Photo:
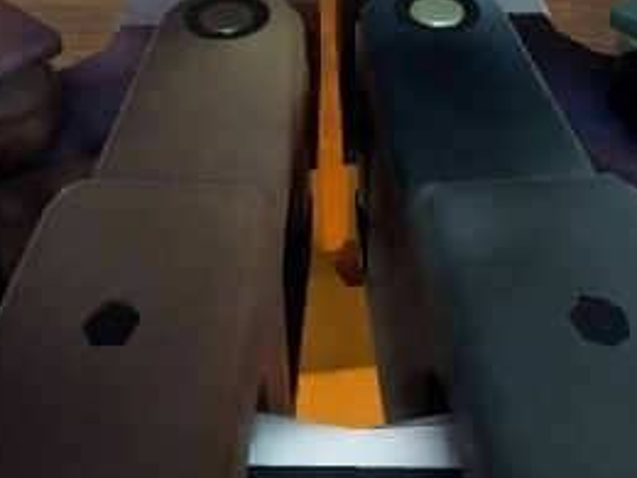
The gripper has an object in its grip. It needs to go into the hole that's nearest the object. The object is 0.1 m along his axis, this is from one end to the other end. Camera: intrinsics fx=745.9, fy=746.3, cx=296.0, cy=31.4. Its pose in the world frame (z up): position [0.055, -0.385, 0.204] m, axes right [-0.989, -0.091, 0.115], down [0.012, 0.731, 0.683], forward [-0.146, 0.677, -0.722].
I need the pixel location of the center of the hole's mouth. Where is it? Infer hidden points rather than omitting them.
(356, 262)
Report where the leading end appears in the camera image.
(331, 238)
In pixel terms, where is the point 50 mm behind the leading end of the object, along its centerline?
(328, 89)
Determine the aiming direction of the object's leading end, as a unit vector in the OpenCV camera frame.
[0.04, 0.71, 0.70]
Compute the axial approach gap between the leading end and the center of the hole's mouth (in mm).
12.0 mm
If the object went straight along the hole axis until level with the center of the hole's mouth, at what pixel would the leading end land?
(326, 267)
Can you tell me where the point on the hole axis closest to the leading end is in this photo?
(362, 234)
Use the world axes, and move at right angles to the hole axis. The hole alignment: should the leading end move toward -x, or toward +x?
-x
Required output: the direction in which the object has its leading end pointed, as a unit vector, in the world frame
[-0.13, 0.99, -0.02]
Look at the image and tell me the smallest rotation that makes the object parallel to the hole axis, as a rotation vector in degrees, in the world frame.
[1, 0, -5]
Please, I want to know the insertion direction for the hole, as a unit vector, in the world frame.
[-0.04, 1.00, 0.00]
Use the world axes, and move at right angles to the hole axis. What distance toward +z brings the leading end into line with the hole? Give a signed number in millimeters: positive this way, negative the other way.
-0.6
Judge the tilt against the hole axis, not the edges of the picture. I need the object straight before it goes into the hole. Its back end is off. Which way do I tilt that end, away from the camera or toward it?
Away from the camera.
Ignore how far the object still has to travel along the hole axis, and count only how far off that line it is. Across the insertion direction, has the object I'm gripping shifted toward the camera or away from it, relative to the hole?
It has shifted toward the camera.
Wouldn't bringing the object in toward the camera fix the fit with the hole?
No
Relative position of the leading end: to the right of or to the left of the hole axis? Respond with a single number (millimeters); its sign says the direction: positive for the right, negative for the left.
-6.5
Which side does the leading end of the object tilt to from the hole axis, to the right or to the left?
right
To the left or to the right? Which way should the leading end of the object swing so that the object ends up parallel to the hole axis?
left
